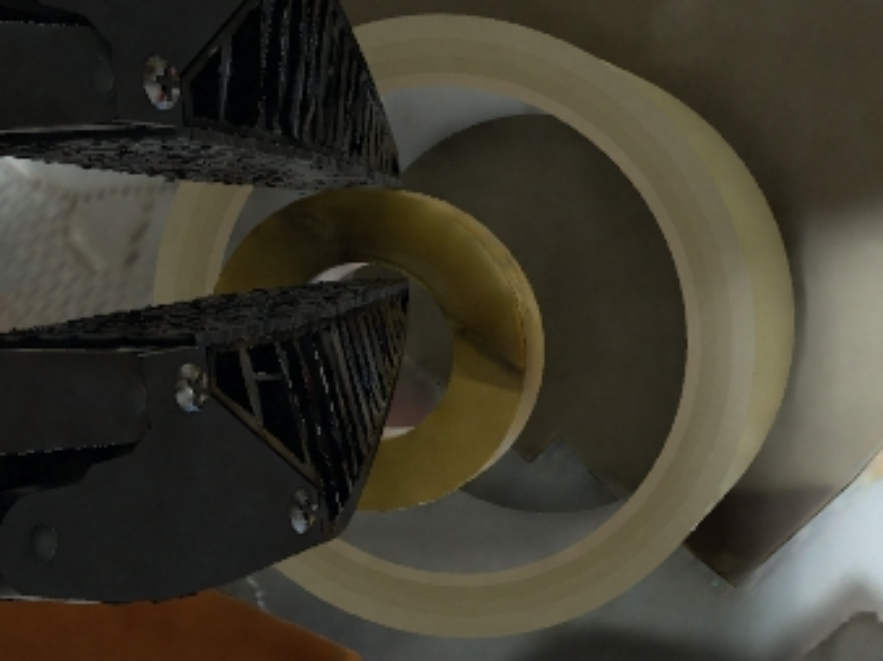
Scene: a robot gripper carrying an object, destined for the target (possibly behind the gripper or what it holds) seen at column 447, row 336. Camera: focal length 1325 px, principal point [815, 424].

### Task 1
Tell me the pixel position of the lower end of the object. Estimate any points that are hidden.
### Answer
[393, 345]
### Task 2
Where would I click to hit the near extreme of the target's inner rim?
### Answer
[683, 290]
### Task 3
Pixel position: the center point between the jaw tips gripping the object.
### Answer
[374, 235]
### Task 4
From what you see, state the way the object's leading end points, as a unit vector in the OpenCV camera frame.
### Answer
[0.05, -0.15, 0.99]
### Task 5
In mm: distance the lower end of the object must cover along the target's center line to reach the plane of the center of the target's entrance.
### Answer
4.1 mm
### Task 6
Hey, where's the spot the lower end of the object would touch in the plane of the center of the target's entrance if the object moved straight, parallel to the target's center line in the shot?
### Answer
[404, 343]
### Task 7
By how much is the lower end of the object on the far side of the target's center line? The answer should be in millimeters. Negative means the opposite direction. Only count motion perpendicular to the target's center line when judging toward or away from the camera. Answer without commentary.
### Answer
7.0
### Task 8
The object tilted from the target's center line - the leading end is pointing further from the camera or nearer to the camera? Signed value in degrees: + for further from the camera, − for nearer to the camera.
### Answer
4
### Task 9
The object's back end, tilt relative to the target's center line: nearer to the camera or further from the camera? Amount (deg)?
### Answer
4° nearer
